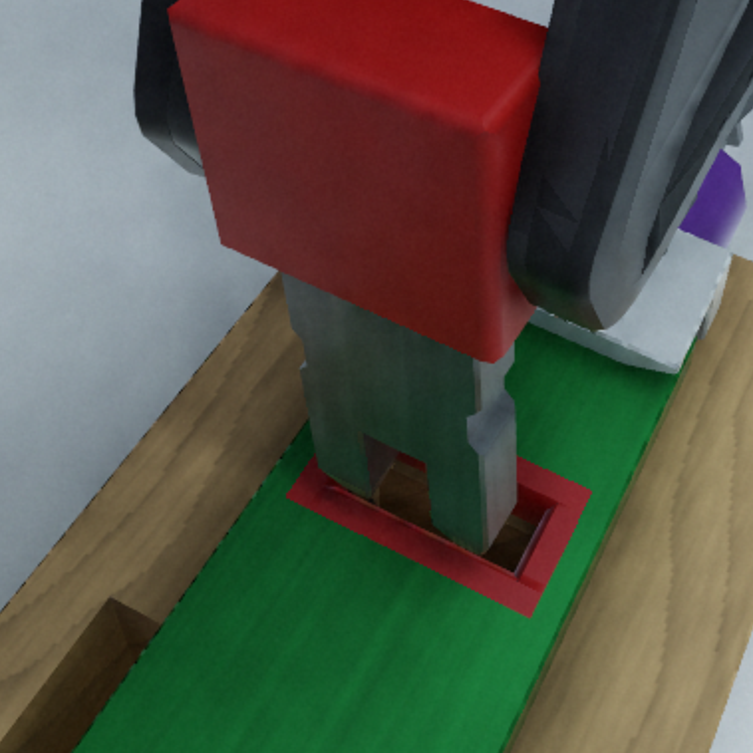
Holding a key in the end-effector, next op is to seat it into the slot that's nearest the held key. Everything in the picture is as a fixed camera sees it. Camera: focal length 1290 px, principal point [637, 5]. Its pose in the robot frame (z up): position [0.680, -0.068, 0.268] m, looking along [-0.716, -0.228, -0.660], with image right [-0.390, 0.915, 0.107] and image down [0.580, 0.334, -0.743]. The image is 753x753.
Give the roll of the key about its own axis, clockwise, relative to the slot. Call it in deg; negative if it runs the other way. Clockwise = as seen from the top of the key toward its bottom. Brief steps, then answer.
Across its bottom, its midline runs from [346, 473] to [495, 547]
Matched to the slot, that would run from [344, 476] to [497, 543]
So it's rolled about 3° clockwise
=> 3
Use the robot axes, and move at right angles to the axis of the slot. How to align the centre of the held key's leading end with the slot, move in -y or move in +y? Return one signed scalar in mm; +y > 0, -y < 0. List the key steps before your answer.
Move right ≈ 1.8 mm, along [-0.50, 0.87, 0.00]
Move away from the camera ≈ 2.6 mm, along [-0.87, -0.50, 0.00]
y: 1.8 × 0.87 + 2.6 × -0.5 = 0.3 mm
=> 0.3
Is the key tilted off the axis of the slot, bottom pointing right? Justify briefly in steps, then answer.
Bottom at [419, 509]
50 mm back along its center line: [369, 44]
If it were straight, that would be at [415, 79]
The difference has a component of 48.1 px left
At about 17.77 px/mm, that's 48.1 / 17.77 = 2.7 mm
Its top leans asin(2.7 / 50) = 3° that way, so its bottom points right
=> Yes
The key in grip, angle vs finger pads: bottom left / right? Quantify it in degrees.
0°
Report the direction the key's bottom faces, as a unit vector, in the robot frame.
[0.03, 0.08, -1.00]
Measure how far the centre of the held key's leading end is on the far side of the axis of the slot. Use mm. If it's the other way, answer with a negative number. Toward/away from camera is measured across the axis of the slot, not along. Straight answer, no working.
-2.6
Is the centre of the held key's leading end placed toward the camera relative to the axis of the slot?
Yes
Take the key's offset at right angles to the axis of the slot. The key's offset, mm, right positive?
-1.8 mm
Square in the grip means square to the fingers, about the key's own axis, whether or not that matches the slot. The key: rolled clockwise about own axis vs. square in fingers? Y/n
Yes
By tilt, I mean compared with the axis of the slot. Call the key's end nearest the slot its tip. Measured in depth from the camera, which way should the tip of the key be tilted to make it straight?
Away from the camera
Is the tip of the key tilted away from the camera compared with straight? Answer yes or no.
no
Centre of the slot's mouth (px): [441, 494]
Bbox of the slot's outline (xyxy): [331, 421, 550, 573]
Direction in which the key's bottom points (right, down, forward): [-0.05, 0.78, 0.62]
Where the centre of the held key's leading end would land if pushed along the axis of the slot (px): [419, 524]
